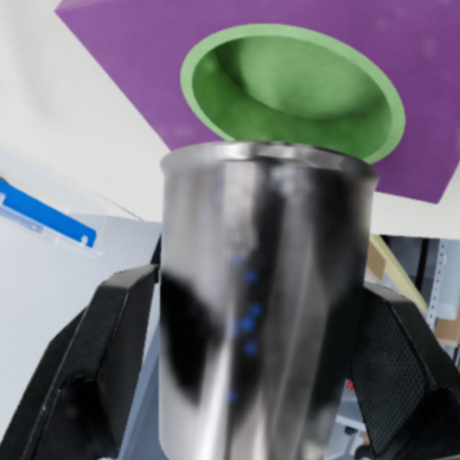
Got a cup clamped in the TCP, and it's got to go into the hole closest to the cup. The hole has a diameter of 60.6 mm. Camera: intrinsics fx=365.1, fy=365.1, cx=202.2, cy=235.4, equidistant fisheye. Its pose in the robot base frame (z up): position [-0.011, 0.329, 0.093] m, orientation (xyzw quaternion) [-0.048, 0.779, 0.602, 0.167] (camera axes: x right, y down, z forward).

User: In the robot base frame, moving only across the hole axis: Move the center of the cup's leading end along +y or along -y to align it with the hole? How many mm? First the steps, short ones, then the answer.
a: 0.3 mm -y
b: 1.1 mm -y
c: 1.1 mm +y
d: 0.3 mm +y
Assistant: Move right ≈ 0.6 mm, along [-1.00, 0.08, 0.00]
Move to the far side ≈ -1.1 mm, along [0.08, 1.00, 0.00]
y: 0.6 × 0.08 + -1.1 × 1.0 = -1.1 mm
=> b

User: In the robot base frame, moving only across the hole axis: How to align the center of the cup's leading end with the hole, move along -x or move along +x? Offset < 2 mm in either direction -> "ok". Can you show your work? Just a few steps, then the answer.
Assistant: Move right ≈ 0.6 mm, along [-1.00, 0.08, 0.00]
Move to the far side ≈ -1.1 mm, along [0.08, 1.00, 0.00]
x: 0.6 × -1.0 + -1.1 × 0.08 = -0.7 mm
=> ok

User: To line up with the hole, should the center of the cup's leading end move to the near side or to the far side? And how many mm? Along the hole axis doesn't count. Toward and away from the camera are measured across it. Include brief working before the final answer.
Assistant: Leading end at x=269, y=174, hole at x=289, y=112
Gap along the axis ≈ 21.1 mm
Pushed straight in, it lands at x=286, y=113
Its miss has a component of 2.0 px to the far side
Scale that way ≈ 1.9 px/mm
Offset = 2.0 / 1.9 = 1.1 mm
=> near side, 1.1 mm

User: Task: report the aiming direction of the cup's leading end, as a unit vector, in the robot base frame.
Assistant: [0.21, -0.21, -0.95]

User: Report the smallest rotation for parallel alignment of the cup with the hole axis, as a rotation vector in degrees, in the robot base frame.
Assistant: [12, 12, 0]

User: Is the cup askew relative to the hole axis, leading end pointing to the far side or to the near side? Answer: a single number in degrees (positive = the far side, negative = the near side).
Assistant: -12

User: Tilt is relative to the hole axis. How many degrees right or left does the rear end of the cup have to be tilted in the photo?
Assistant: 13° left.

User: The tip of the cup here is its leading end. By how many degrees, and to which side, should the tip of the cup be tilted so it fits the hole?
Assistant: 13° to the right

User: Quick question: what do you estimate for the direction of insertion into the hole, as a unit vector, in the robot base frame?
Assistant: [0.00, 0.00, -1.00]

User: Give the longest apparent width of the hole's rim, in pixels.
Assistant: 205 px

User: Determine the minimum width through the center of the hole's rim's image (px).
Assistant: 120 px

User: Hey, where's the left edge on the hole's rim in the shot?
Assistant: x=192, y=87

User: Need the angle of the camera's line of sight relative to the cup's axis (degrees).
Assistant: 77 deg

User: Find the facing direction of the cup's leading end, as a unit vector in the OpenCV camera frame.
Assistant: [0.08, -1.00, 0.05]
